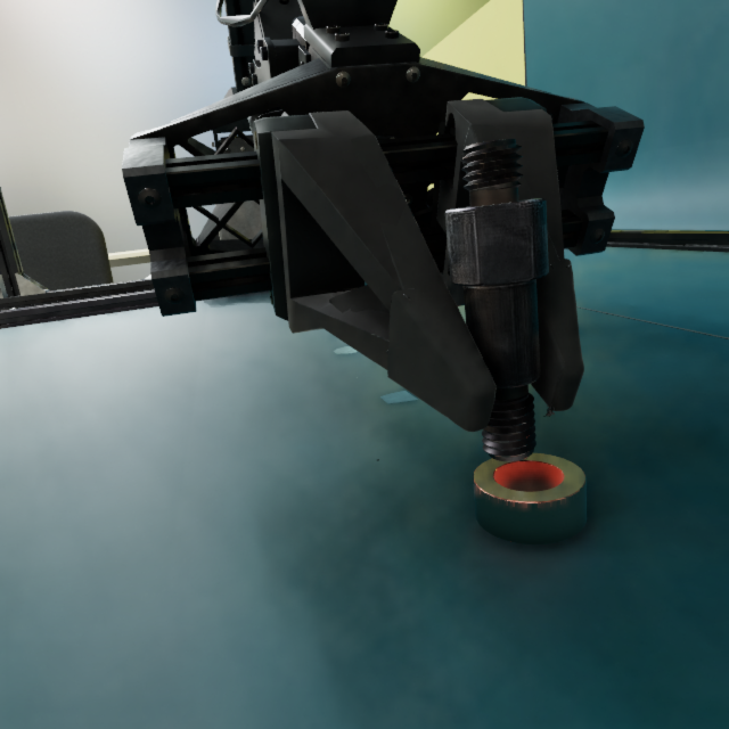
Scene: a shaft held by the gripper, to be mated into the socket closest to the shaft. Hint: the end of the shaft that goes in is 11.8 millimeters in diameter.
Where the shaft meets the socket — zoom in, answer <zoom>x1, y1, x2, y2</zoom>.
<zoom>370, 280, 650, 560</zoom>
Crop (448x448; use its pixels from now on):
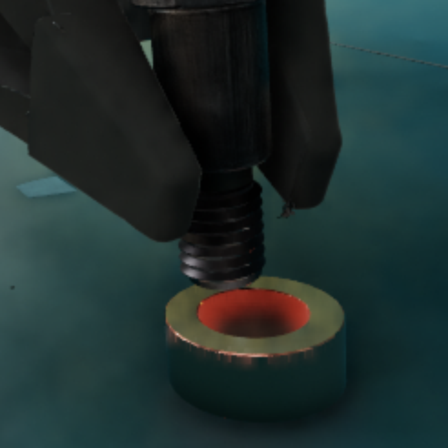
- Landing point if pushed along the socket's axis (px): [222, 313]
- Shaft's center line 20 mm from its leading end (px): [212, 141]
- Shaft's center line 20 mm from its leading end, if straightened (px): [214, 140]
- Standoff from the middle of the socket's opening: 6.0 mm
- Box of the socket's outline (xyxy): [197, 288, 308, 337]
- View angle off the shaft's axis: 65°
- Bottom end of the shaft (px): [220, 275]
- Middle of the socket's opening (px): [252, 311]
